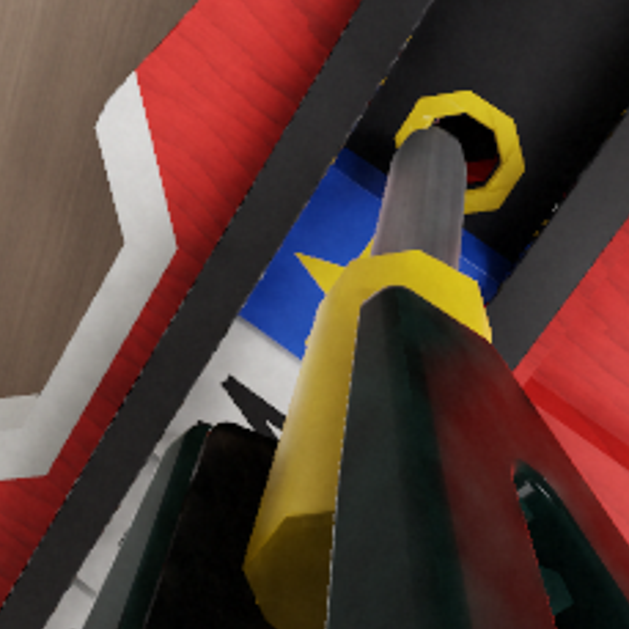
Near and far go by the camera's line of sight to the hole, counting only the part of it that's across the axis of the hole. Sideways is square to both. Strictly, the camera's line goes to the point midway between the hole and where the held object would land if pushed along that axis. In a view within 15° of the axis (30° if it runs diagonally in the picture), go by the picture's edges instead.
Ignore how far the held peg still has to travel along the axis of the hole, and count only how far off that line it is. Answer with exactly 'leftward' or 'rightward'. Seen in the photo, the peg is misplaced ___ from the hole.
leftward
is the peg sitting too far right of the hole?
no
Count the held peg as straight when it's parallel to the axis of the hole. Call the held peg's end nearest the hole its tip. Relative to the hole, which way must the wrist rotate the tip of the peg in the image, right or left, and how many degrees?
Right, 13 degrees
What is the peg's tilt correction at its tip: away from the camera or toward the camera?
The tip needs 5° away from the camera.
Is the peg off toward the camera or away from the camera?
toward the camera
